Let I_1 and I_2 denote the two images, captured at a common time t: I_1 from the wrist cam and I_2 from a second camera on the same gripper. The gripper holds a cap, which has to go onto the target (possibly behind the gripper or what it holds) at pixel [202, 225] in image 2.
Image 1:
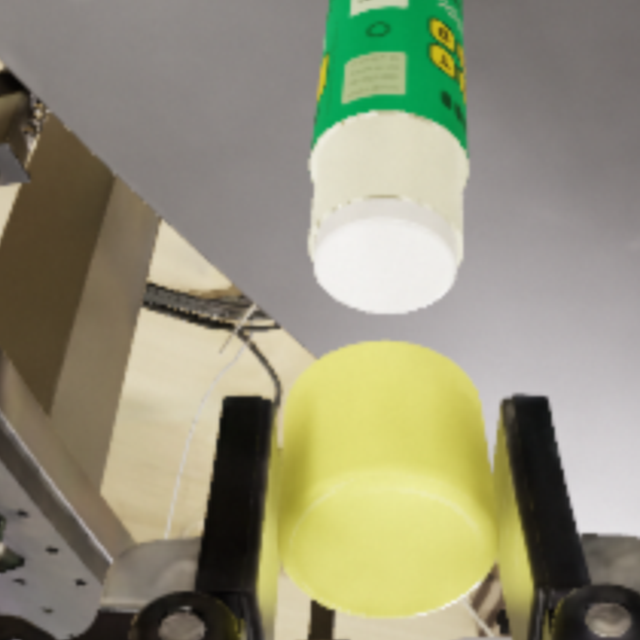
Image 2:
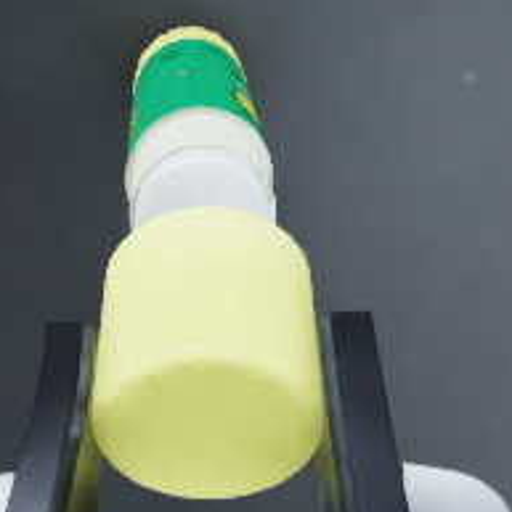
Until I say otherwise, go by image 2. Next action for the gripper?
Tilt the cap's tail end 3.9 deg right and 16.1 deg to the near side, pivoting on its leading end. Shift the cap 1.6 mm to the far side. Then slide it straight on.
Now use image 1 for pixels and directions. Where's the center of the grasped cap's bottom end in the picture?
(383, 419)
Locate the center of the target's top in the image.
(385, 270)
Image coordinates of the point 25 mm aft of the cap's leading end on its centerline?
(388, 532)
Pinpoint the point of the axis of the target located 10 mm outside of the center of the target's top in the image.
(383, 315)
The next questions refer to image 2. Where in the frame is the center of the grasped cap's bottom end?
(206, 288)
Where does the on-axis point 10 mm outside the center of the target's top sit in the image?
(205, 246)
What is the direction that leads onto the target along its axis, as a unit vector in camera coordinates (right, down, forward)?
[0.04, -0.51, 0.86]
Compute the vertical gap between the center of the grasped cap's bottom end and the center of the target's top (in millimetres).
29.9 mm
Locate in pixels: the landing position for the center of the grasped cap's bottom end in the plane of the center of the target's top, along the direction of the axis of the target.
(200, 217)
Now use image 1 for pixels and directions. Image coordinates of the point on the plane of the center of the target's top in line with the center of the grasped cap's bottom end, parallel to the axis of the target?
(388, 276)
